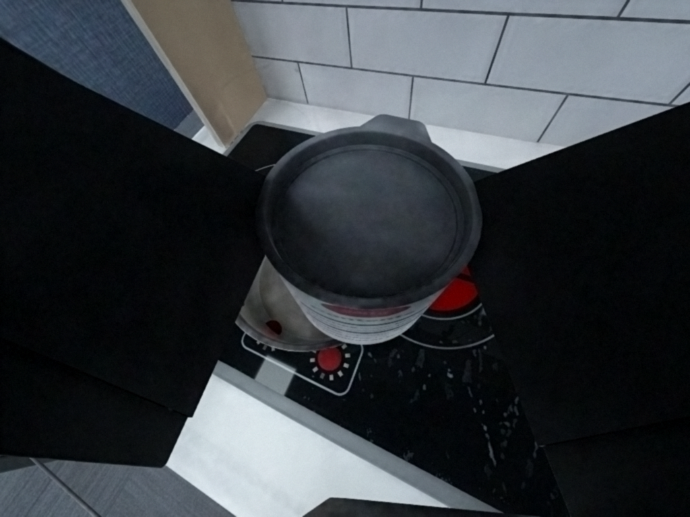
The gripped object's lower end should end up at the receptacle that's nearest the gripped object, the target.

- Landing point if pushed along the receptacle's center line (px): (361, 277)
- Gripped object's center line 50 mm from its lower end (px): (365, 209)
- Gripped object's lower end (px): (361, 274)
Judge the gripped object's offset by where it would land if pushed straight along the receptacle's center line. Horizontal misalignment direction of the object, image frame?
right
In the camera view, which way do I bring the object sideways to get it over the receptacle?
To the left
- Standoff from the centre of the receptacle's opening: 3 mm
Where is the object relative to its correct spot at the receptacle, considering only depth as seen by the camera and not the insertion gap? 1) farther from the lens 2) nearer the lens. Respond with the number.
2
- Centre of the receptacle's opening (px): (309, 252)
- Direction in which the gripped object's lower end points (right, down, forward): [0.03, 0.45, 0.89]
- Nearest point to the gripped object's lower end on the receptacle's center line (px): (308, 249)
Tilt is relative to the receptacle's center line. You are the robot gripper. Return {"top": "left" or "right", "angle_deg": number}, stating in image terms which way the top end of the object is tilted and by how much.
{"top": "right", "angle_deg": 5}
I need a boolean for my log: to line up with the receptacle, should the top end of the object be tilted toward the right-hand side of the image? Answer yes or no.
no
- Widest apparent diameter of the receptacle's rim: 183 px
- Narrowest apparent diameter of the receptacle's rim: 156 px
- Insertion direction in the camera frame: [0.12, 0.45, 0.89]
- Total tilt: 5°
